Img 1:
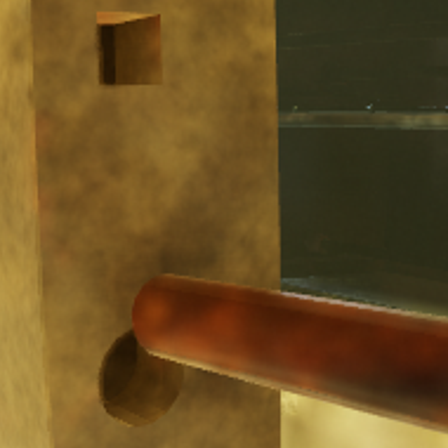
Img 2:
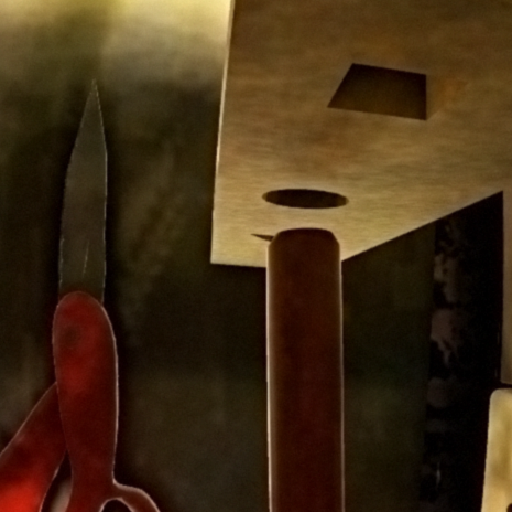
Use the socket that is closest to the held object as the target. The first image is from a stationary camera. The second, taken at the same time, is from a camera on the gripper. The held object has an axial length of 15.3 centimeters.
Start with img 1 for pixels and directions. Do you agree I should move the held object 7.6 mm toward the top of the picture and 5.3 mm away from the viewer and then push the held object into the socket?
Not yet. That move goes the wrong way. Tilt the held object's rear end 3° toward the bottom of the picture and 2° toward the viewer, pivoting on its leading end. Move the held object 7.6 mm toward the bottom of the picture and 5.3 mm away from the viewer. Then guide it straight in.
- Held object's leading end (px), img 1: [156, 312]
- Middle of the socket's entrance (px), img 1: [142, 376]
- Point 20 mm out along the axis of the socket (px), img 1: [242, 418]
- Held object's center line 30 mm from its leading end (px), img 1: [356, 352]
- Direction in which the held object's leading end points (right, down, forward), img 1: [-0.61, -0.10, 0.78]
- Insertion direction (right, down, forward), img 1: [-0.57, -0.14, 0.81]
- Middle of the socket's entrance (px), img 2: [305, 199]
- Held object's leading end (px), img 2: [304, 233]
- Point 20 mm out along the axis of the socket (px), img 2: [297, 346]
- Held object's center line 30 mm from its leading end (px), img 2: [306, 483]
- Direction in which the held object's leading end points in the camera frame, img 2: [-0.01, -0.98, 0.19]
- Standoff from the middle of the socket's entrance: 6.1 mm
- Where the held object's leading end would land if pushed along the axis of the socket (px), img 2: [306, 183]
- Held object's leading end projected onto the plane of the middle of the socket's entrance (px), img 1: [128, 304]
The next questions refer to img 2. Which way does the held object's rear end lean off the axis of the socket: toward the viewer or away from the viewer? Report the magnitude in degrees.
Toward, 1°
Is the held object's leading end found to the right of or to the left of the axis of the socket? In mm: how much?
Right, 0.1 mm
